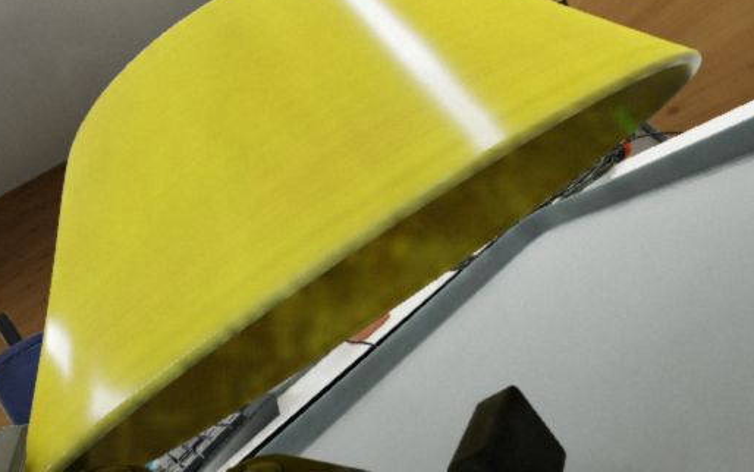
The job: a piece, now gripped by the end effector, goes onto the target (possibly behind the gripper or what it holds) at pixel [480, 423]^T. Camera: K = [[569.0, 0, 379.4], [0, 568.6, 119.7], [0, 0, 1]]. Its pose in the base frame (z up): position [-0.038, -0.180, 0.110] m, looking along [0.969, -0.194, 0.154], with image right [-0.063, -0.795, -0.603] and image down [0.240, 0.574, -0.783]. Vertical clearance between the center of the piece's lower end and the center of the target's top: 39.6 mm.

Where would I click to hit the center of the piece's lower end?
(401, 286)
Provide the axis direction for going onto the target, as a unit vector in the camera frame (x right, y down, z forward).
[0.60, 0.78, -0.15]
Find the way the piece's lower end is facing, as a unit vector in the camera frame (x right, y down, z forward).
[0.54, 0.78, -0.32]
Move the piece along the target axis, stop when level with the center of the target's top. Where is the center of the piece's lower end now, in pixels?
(496, 415)
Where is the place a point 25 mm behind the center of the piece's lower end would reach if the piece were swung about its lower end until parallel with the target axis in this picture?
(344, 209)
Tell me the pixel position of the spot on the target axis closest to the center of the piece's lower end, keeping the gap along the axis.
(387, 295)
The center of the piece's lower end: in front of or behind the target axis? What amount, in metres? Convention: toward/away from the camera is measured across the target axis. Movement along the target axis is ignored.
0.0036 m in front
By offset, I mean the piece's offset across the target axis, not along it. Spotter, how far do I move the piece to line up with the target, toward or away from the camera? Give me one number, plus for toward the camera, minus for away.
-3.6 mm
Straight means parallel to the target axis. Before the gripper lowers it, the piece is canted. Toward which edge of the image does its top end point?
Right
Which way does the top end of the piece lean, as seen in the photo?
Right
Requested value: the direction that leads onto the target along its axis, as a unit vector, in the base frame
[0.00, 0.00, -1.00]
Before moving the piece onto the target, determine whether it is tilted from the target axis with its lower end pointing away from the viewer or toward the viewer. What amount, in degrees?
9° toward
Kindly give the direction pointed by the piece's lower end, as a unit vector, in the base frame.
[-0.16, 0.08, -0.98]
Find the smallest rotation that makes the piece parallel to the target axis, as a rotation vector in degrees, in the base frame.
[-4, -9, 0]
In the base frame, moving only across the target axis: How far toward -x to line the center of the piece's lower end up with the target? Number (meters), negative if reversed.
-0.0037
